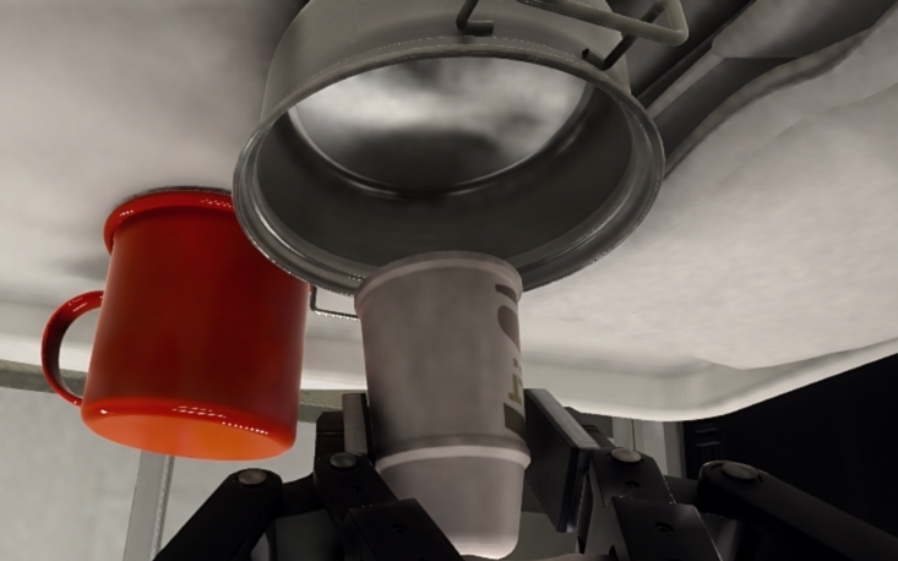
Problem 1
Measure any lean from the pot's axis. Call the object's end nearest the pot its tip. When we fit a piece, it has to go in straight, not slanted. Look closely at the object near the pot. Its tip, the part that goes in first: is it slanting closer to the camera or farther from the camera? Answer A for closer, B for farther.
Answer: B
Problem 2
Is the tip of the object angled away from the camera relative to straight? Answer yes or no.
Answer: yes
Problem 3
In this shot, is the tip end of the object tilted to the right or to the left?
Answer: It's tilted to the left.
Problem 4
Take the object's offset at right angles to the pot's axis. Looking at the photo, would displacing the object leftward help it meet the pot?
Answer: Yes
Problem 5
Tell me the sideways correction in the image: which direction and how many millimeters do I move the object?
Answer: Left, 1.6 mm
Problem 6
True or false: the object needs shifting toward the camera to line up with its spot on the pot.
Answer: True
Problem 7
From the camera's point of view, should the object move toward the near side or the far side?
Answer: Toward the near side.
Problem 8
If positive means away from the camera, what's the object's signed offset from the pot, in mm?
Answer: +25.5 mm
